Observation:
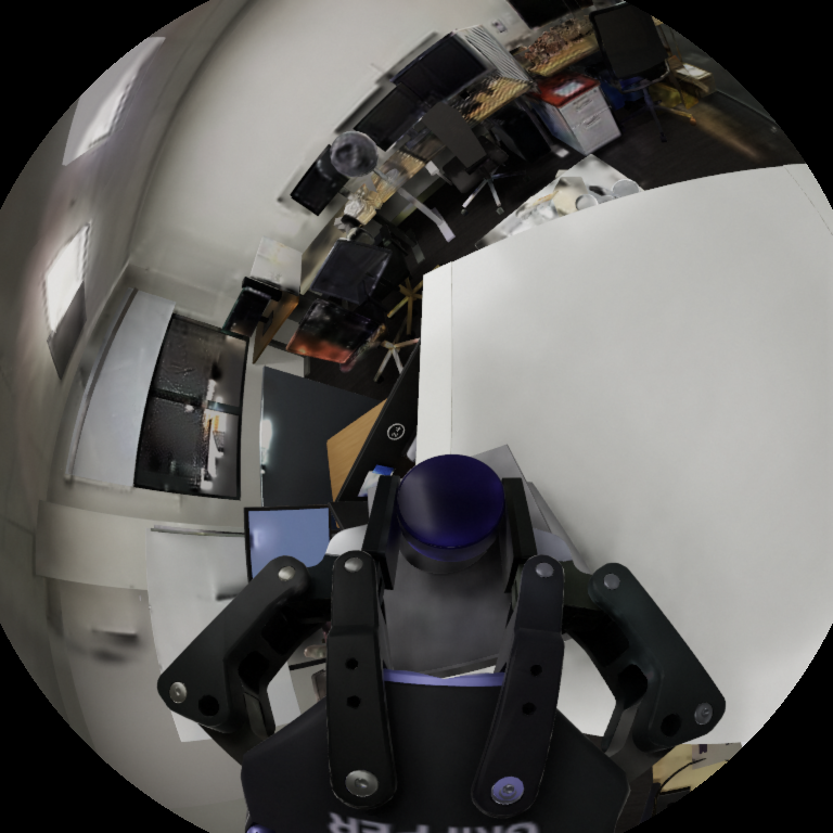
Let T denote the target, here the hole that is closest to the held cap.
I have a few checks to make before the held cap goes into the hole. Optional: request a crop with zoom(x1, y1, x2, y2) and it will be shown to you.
zoom(370, 430, 560, 620)
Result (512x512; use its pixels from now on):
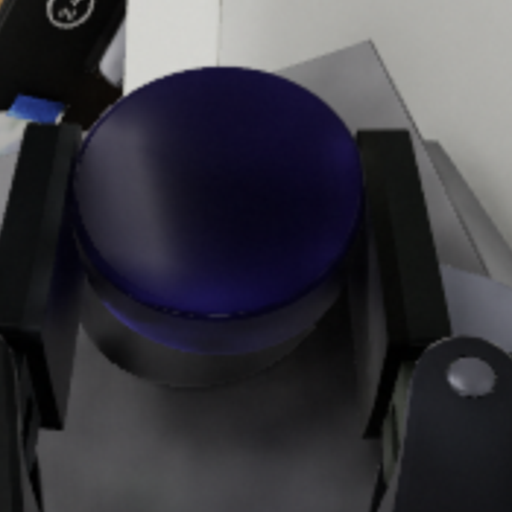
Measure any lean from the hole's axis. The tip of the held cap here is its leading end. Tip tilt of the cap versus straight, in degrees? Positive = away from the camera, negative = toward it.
+8.9°
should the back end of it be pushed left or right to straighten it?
left
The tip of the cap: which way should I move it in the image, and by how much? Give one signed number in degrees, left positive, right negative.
-9.3°
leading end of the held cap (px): [217, 229]
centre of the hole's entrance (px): [202, 263]
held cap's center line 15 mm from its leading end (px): [218, 180]
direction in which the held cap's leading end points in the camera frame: [0.08, 0.69, 0.72]
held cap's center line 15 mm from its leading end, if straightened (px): [196, 173]
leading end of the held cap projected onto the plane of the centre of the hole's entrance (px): [228, 257]
